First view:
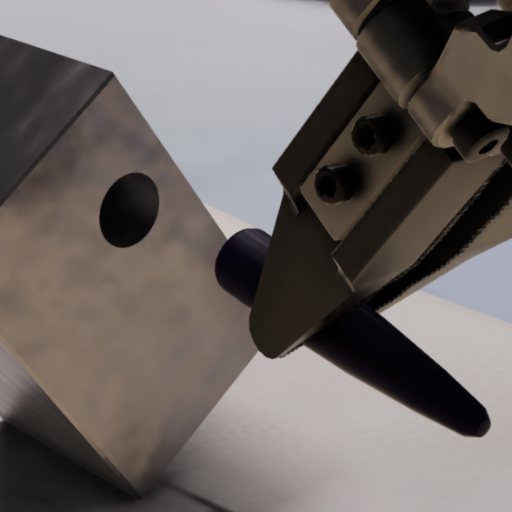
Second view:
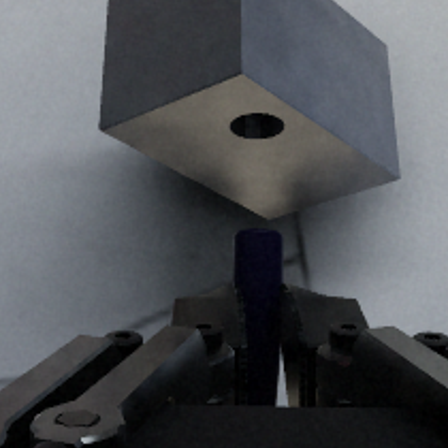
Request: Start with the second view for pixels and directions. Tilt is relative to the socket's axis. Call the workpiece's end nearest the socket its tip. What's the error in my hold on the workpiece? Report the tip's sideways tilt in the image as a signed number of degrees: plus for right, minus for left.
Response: 1.8°
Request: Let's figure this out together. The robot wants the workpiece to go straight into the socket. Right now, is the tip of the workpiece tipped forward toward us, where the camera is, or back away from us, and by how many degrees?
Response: Forward toward us, 10.5 degrees.
